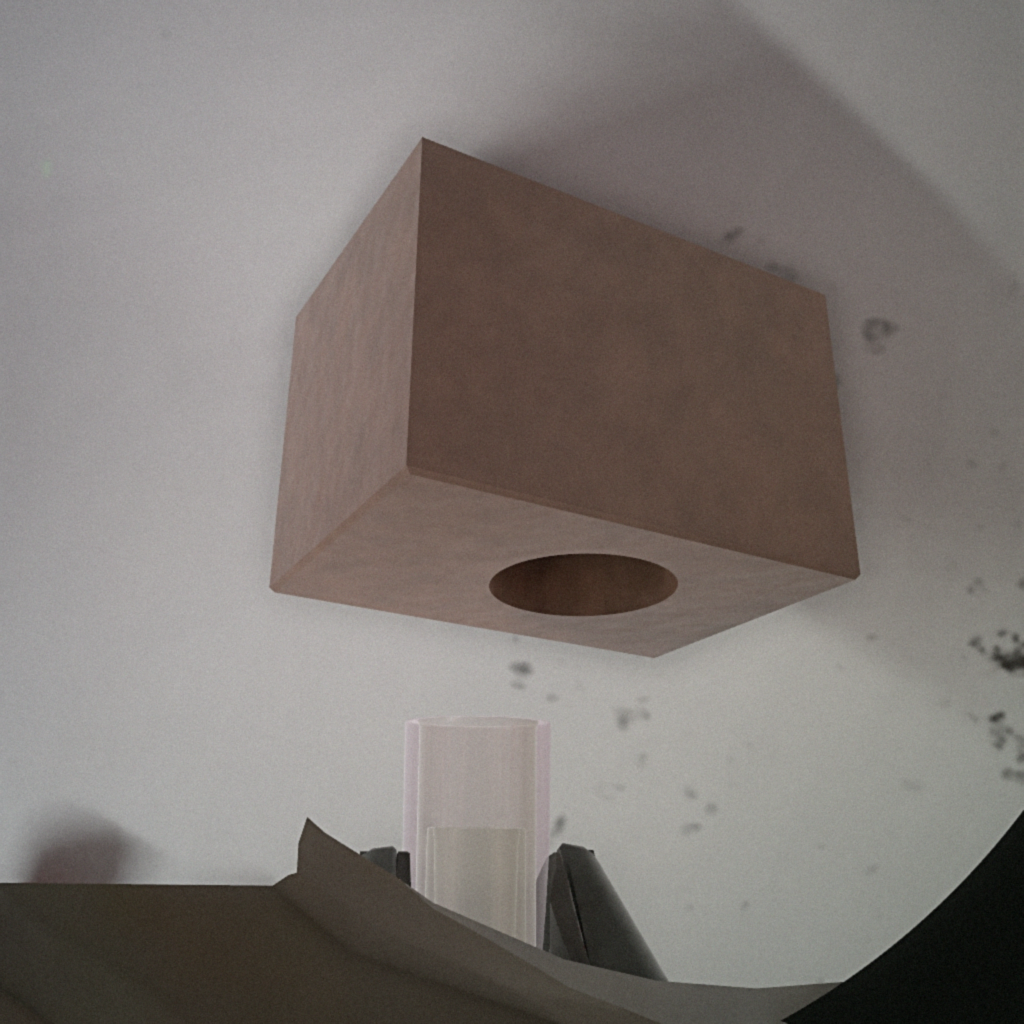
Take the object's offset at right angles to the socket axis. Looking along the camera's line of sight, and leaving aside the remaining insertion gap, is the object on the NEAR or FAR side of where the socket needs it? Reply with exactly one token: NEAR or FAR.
NEAR

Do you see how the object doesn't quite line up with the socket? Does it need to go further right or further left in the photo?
It needs to go further right.

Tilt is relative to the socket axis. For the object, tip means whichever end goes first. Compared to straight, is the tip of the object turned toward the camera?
Yes

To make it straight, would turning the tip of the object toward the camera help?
No
